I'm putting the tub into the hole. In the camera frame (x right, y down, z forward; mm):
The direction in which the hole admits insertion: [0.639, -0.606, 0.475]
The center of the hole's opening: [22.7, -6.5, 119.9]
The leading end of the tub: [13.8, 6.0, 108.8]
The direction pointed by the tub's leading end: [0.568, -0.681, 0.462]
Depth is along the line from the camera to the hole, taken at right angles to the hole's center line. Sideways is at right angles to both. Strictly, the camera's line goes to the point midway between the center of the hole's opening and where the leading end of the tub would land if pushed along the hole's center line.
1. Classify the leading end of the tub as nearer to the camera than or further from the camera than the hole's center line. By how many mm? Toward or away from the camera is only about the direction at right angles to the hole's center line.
2 mm nearer

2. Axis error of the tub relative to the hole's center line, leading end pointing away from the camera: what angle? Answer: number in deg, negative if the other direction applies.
-1.4

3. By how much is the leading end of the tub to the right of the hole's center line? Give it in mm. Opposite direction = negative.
3

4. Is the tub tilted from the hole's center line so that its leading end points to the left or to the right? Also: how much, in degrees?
5.8 deg left
